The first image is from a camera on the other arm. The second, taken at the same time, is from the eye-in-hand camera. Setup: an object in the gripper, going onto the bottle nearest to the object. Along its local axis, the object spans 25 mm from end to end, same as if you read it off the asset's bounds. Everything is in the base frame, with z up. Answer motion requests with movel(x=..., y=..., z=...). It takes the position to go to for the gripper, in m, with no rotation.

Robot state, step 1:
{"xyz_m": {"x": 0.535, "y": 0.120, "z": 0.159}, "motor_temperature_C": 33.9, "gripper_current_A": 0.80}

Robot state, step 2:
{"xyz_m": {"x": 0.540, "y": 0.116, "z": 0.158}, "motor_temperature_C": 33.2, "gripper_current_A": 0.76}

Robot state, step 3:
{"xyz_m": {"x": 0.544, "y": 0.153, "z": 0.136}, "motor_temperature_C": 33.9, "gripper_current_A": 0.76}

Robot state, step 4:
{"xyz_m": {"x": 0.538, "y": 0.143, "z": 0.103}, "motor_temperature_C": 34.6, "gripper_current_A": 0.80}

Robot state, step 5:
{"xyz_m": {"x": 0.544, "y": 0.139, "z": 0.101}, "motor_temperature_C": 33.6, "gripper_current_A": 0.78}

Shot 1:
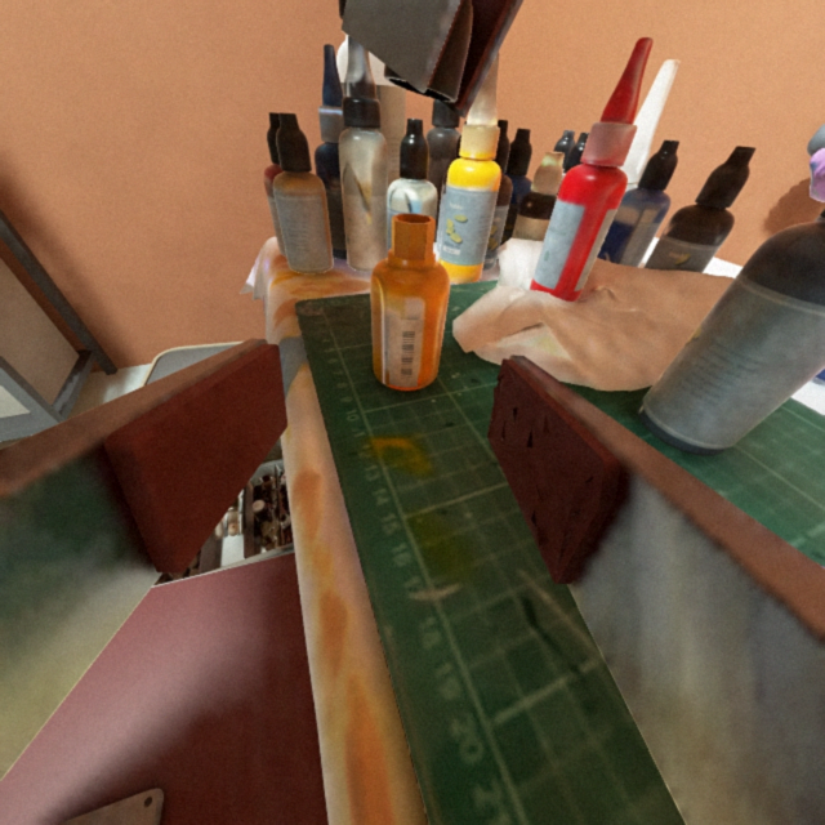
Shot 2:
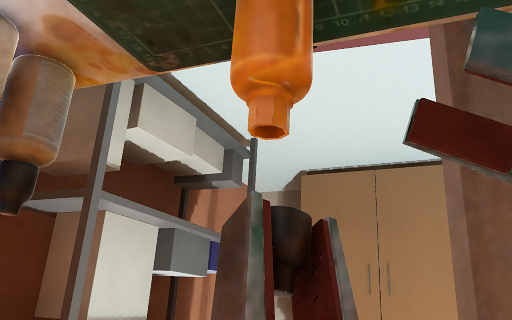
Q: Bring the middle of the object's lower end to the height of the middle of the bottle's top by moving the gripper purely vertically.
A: movel(x=0.544, y=0.139, z=0.071)
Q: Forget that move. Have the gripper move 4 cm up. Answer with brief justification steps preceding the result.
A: Now at {"x": 0.544, "y": 0.139, "z": 0.101}
Move by {"x": 0.000, "y": 0.000, "z": 0.040}
x: 0.544 + 0.000 = 0.544
y: 0.139 + 0.000 = 0.139
z: 0.101 + 0.040 = 0.141
=> movel(x=0.544, y=0.139, z=0.141)
